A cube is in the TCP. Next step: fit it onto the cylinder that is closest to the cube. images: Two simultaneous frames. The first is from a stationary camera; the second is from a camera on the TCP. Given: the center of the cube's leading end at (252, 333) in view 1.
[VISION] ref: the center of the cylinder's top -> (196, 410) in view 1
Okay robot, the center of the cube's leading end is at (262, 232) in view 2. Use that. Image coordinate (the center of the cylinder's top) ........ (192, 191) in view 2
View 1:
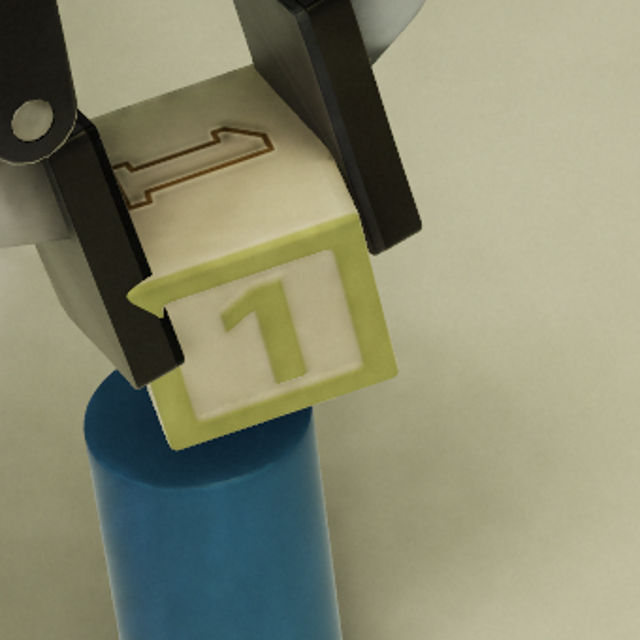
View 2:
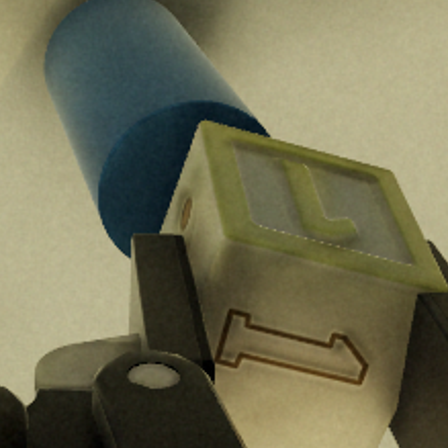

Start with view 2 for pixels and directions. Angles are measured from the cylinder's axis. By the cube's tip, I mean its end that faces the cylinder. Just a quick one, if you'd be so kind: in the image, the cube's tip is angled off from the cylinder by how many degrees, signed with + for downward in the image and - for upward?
-4°
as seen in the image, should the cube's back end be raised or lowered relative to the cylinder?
it should be raised.
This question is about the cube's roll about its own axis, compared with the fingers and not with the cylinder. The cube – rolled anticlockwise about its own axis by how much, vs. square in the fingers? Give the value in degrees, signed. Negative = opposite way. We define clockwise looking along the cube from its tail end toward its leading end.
-14
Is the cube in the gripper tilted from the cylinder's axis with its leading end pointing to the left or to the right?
right
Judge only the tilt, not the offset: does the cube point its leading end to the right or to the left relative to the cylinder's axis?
right
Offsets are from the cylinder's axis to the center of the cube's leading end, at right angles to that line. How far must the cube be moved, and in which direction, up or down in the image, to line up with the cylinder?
2.4 mm up
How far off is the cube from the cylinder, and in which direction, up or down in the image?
2.4 mm down
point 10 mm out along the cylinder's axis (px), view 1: (187, 350)
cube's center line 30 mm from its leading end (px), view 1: (204, 167)
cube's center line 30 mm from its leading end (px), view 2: (300, 360)
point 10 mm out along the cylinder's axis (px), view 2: (209, 221)
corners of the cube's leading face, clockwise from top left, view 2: (199, 116), (396, 165), (320, 339), (135, 297)
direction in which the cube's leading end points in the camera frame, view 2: [-0.02, -0.41, 0.91]
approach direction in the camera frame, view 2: [-0.16, -0.34, 0.93]
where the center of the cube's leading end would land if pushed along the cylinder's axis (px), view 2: (242, 202)
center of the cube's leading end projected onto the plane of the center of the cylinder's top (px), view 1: (261, 395)
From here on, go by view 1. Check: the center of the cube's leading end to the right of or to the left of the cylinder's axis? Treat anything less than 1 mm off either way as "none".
right
